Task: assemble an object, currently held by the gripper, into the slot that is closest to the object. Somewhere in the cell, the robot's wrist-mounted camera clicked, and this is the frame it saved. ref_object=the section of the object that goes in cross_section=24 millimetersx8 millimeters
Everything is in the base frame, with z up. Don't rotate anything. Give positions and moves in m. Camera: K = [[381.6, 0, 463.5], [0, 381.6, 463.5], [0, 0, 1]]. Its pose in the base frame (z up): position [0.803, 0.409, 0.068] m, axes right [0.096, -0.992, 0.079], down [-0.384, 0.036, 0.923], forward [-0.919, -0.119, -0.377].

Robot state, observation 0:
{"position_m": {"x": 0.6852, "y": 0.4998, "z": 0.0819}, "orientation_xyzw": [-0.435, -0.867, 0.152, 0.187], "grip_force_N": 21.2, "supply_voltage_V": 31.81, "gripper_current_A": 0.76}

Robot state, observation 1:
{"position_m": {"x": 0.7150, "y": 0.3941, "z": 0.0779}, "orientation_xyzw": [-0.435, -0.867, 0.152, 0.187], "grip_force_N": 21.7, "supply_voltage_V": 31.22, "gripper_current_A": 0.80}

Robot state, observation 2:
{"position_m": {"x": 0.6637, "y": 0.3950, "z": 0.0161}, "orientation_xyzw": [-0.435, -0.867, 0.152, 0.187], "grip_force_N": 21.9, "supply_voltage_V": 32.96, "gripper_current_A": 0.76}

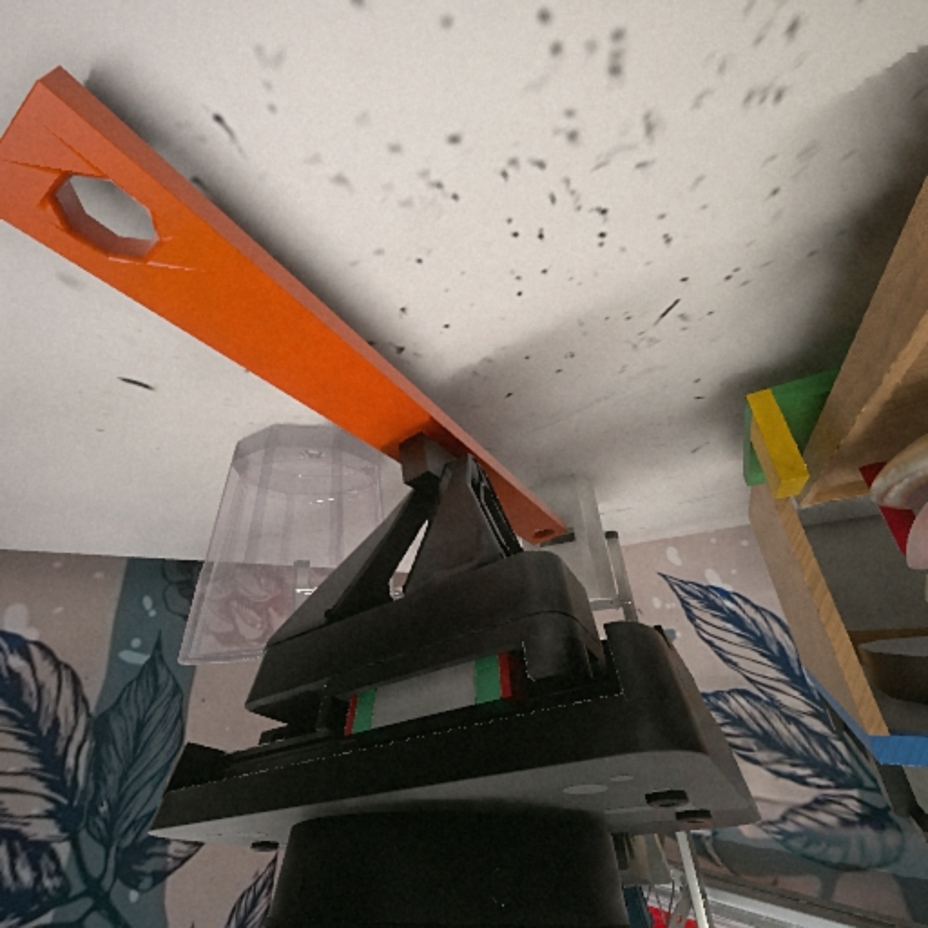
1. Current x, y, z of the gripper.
{"x": 0.6637, "y": 0.3950, "z": 0.0161}

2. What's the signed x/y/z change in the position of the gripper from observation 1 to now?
{"x": -0.0513, "y": 0.0009, "z": -0.0618}
